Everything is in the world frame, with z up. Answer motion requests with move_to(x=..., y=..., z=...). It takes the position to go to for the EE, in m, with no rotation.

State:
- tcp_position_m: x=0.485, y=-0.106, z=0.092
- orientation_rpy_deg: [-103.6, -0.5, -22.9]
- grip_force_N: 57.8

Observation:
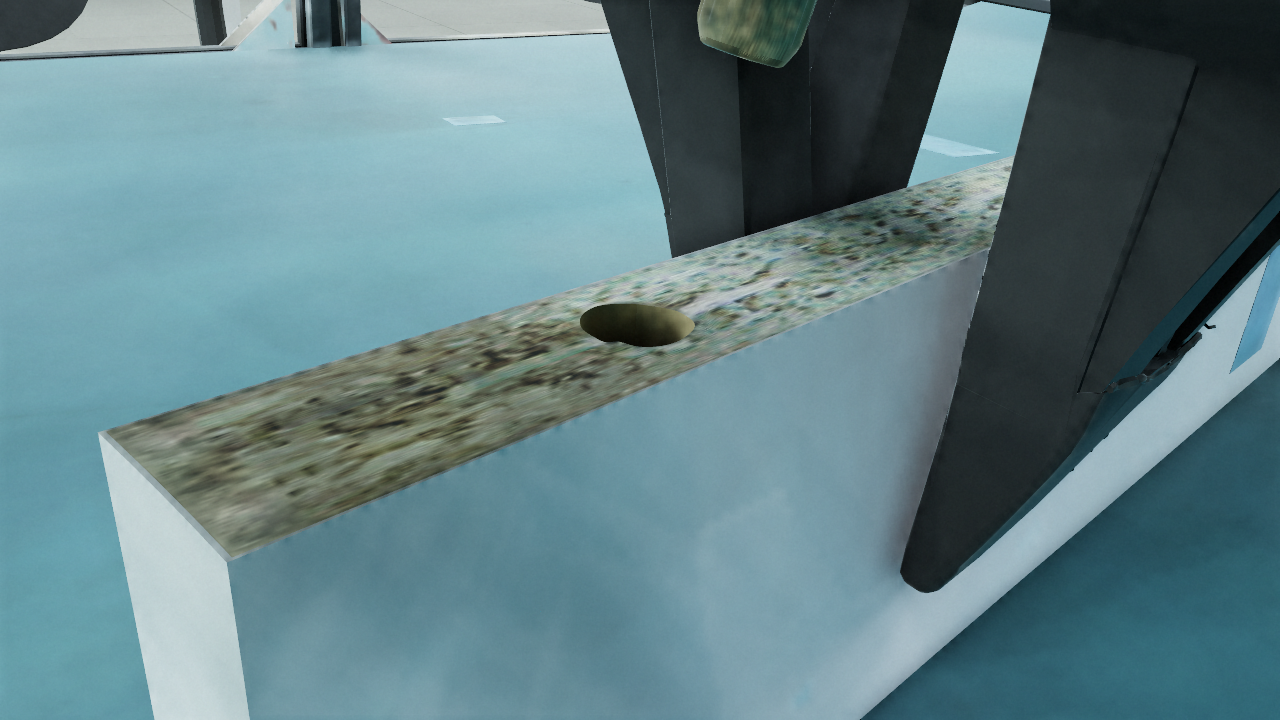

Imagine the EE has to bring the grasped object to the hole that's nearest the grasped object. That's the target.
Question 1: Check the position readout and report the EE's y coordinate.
-0.106 m
